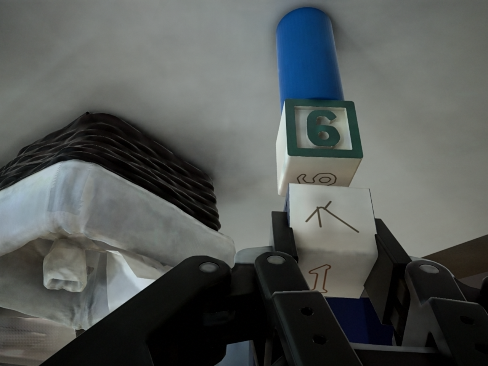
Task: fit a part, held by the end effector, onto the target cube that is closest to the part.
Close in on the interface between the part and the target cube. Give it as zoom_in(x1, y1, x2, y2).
zoom_in(250, 110, 440, 300)
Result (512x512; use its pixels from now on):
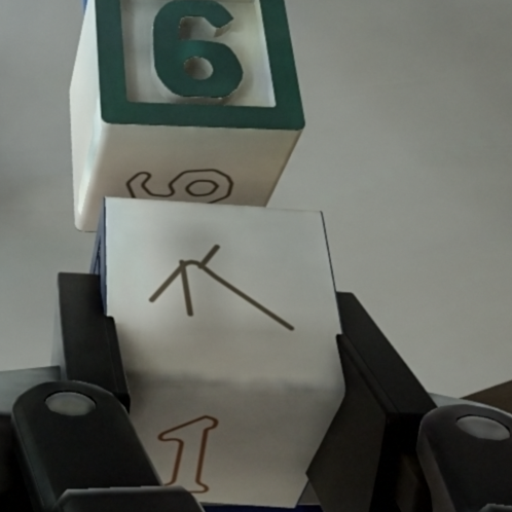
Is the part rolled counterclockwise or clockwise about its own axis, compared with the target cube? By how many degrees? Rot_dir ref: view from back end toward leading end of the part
Counterclockwise, 1°
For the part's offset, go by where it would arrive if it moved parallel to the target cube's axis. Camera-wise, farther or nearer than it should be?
Farther
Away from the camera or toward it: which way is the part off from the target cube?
away
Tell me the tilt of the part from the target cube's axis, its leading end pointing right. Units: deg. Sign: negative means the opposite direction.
0
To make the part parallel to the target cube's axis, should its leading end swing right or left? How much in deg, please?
0°
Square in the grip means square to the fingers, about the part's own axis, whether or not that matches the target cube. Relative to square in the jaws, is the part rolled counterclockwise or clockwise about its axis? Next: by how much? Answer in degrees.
0°
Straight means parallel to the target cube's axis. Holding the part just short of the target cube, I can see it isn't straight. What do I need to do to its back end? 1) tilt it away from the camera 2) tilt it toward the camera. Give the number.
1
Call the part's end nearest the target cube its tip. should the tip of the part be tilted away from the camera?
no
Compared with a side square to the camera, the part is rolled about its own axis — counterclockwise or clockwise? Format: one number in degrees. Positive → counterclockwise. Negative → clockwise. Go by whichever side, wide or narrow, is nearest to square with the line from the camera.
-14
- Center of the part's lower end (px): (193, 268)
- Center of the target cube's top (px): (183, 185)
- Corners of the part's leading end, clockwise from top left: (103, 192), (322, 206), (272, 334), (79, 322)
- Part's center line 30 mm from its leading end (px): (211, 447)
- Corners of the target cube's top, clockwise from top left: (100, 123), (308, 131), (254, 237), (74, 232)
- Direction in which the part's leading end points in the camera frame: [0.04, -0.74, 0.67]
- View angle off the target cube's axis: 58°
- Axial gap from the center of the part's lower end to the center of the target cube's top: 14 mm
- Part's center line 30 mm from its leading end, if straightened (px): (213, 464)
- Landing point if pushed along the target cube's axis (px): (185, 190)
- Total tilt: 11°
